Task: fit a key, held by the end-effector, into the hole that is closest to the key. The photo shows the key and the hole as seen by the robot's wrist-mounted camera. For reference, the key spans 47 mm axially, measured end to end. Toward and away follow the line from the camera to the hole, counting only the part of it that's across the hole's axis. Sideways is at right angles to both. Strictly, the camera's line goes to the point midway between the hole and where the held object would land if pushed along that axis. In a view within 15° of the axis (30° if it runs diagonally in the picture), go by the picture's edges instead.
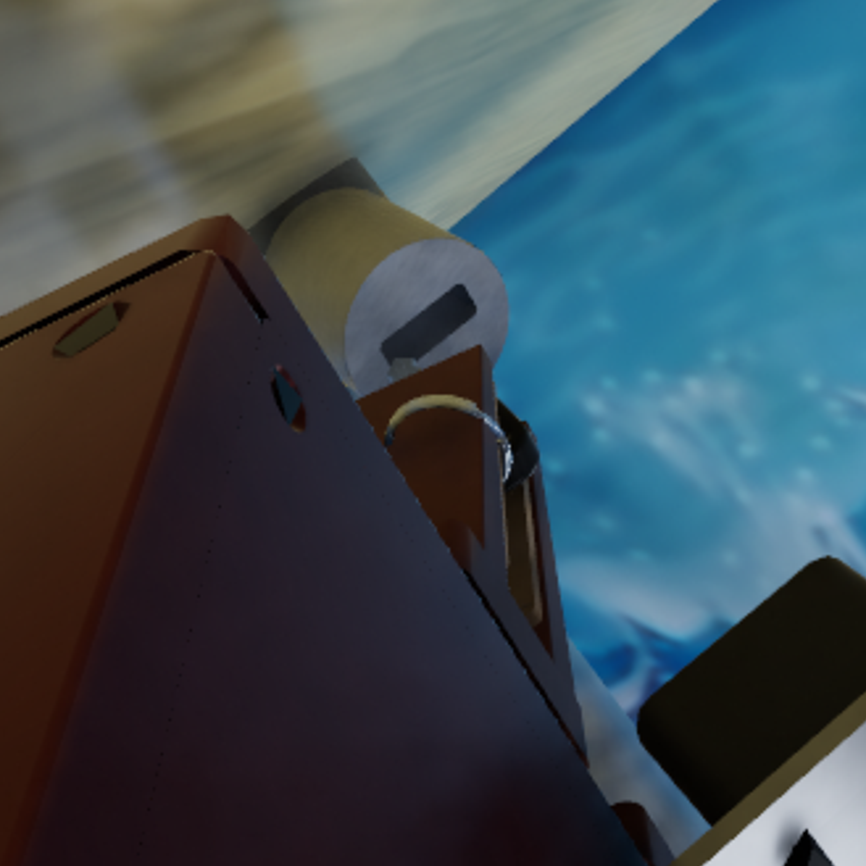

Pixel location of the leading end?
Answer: (397,361)
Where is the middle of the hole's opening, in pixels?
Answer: (429,328)
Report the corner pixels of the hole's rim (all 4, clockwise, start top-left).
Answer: (377,345), (461,280), (479,311), (396,377)
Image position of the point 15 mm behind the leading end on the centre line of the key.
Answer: (420,402)
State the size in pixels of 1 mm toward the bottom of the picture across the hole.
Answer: 6.2
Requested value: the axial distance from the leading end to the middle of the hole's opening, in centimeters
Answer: 0.26 cm
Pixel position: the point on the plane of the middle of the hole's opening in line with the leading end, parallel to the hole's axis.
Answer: (390,356)
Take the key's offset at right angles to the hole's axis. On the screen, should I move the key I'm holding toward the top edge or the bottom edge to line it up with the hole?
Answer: top
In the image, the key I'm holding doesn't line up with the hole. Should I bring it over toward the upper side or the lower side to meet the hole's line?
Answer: upper
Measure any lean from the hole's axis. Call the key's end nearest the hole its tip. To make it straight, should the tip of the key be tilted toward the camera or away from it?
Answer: The tip should be tilted 8° toward the camera.
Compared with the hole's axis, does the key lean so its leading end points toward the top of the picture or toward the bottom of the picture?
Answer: up
